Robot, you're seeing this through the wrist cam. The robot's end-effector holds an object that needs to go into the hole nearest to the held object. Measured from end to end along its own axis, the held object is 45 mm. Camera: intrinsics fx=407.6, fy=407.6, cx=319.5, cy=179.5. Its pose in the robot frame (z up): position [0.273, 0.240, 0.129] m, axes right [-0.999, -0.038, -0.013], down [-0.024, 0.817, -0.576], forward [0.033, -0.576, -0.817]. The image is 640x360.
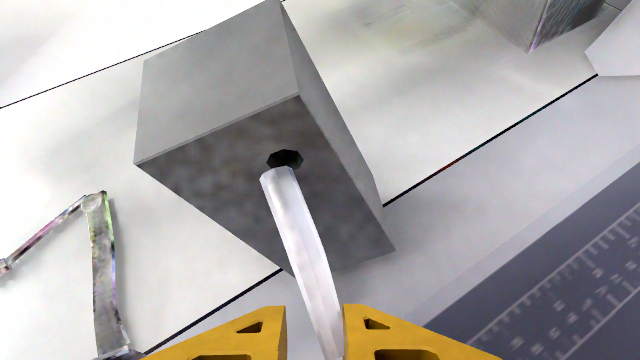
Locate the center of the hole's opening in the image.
(285, 161)
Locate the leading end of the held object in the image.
(275, 173)
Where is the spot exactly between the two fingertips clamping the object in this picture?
(314, 317)
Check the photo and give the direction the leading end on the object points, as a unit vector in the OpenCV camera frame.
[-0.35, -0.89, 0.28]
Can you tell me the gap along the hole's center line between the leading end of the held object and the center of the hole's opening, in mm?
3.4 mm
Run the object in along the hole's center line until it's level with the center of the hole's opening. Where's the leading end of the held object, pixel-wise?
(274, 163)
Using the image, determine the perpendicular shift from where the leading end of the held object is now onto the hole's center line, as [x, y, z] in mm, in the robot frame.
[-2.7, -0.6, 0.0]
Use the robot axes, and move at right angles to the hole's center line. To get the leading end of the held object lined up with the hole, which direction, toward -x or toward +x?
-x
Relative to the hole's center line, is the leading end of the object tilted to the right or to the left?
Left
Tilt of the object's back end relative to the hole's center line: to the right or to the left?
Right
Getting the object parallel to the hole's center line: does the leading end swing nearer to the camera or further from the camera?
Further
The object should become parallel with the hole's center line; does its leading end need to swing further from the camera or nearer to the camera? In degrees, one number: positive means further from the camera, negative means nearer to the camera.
16.9
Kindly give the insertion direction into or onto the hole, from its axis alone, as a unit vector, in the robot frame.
[0.22, -0.98, 0.00]
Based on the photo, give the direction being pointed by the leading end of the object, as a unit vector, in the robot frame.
[0.38, -0.88, 0.29]
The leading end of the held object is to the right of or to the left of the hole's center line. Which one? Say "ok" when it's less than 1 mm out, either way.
Left
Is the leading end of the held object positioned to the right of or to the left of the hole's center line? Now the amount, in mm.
Left, 2.8 mm
